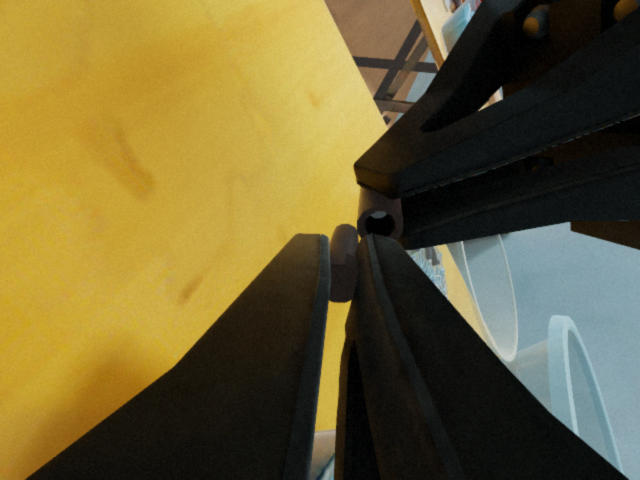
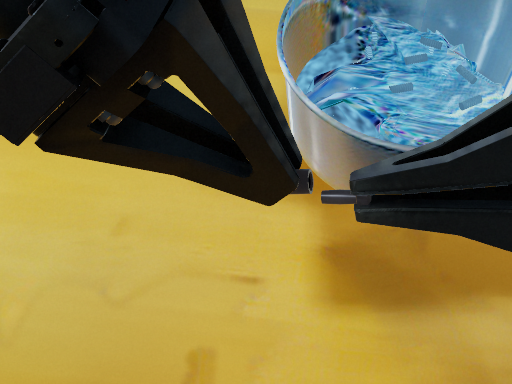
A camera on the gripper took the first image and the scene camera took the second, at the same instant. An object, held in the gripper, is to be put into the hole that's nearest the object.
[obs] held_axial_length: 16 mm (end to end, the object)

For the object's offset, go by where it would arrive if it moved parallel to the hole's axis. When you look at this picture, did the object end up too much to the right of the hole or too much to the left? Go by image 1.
left
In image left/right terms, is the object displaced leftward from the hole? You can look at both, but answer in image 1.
Yes
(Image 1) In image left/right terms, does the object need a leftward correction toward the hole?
No
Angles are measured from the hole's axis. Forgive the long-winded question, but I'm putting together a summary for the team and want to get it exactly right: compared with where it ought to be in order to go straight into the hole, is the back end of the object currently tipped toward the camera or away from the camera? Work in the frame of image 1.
Toward
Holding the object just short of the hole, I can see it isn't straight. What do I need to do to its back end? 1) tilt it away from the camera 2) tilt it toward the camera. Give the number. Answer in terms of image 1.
1
